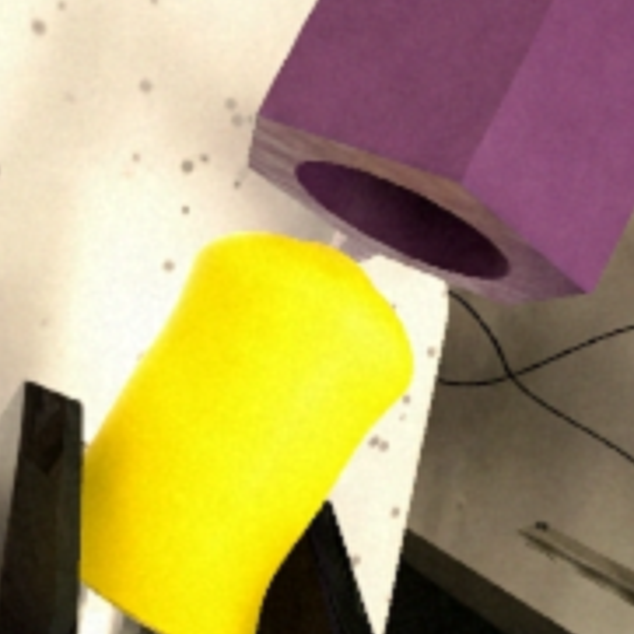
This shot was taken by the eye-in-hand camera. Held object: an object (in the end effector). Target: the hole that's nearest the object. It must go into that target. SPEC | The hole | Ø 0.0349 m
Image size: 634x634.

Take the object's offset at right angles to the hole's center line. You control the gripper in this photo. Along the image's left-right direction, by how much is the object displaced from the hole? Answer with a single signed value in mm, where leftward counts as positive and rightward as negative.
+5.0 mm
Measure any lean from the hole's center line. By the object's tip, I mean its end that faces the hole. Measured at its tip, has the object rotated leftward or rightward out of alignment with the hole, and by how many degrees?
Rightward, 4.7°
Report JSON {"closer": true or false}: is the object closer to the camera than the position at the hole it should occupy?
{"closer": true}
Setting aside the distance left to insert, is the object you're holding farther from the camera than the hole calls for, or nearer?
Nearer
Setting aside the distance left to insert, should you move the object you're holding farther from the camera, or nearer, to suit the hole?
Farther
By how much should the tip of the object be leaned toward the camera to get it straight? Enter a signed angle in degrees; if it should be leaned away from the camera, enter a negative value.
7.3°
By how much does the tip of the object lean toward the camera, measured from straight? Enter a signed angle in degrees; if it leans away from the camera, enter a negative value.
-7.3°
